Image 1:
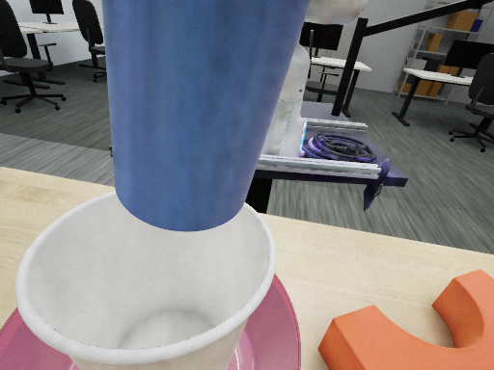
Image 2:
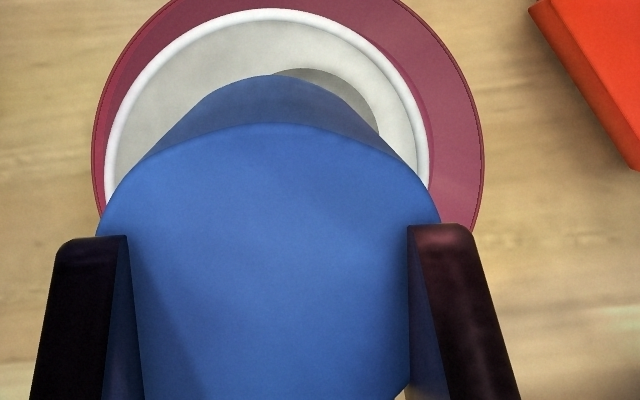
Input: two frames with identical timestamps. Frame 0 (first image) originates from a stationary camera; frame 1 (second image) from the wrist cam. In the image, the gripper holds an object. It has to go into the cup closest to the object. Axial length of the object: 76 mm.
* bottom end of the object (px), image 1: (184, 184)
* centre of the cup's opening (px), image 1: (162, 240)
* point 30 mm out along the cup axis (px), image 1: (158, 164)
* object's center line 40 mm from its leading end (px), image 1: (205, 53)
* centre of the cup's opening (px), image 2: (262, 176)
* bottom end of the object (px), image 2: (273, 165)
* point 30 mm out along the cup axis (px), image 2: (238, 194)
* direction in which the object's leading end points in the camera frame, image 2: [-0.08, -0.23, 0.97]
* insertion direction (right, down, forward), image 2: [0.08, -0.15, 0.99]
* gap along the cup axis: 22 mm
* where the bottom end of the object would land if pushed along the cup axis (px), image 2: (286, 155)
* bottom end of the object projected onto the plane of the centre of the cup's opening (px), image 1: (184, 235)

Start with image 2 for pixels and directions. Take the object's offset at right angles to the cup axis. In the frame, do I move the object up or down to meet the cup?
down

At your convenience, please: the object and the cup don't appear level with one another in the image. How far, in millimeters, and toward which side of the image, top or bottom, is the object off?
Toward the top, 5 mm

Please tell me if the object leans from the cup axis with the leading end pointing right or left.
left

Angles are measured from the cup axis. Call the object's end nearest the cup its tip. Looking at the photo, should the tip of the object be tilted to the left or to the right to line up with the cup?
To the right.

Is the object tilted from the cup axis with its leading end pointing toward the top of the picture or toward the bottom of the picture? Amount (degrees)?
up, 5°

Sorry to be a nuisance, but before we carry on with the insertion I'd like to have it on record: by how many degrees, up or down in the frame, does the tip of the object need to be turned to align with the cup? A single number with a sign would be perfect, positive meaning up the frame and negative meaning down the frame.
-5°

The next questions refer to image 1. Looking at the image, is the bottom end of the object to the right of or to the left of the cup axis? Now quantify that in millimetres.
right, 8 mm

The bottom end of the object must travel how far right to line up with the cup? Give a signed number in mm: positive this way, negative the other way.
-8
